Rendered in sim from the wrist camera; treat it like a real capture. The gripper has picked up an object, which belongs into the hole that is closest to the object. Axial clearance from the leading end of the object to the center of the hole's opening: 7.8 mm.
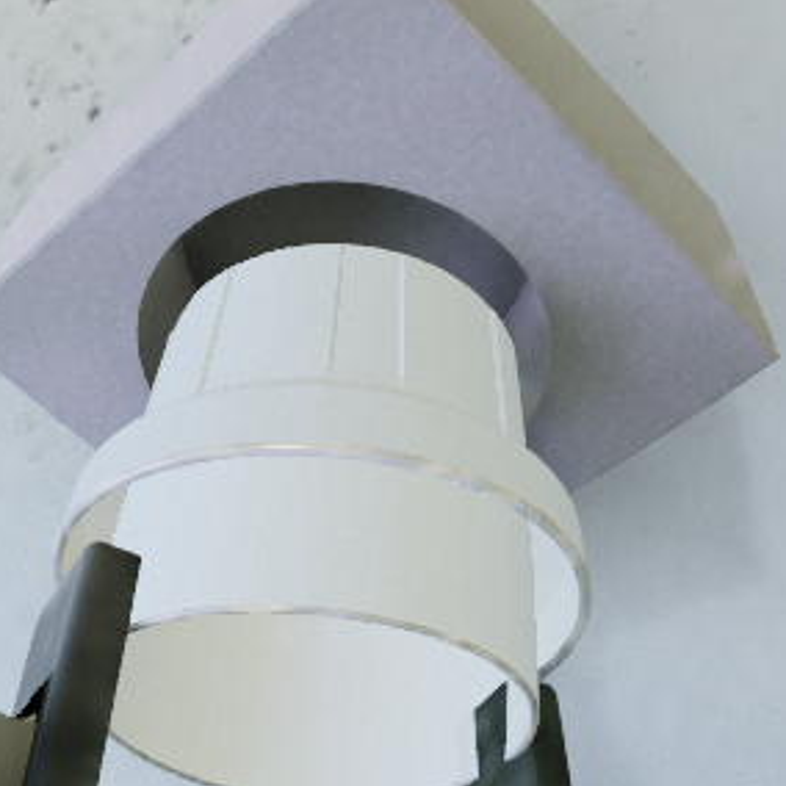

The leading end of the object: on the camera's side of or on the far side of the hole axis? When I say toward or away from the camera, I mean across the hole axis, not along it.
camera's side
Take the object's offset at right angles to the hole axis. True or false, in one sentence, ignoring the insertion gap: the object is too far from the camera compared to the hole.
False, it is not too far from the camera.
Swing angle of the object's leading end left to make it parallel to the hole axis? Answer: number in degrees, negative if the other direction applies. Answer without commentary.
-1
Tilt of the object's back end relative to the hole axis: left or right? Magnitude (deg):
right, 1 degree
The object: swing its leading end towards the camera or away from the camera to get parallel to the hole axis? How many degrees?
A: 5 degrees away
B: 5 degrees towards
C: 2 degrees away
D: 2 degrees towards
A
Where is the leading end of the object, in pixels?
(341, 374)
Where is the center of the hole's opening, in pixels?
(341, 361)
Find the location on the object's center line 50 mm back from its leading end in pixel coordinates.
(315, 630)
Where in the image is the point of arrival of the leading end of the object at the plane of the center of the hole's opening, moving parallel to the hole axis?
(345, 346)
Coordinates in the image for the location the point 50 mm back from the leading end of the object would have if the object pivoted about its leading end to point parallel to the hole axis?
(310, 611)
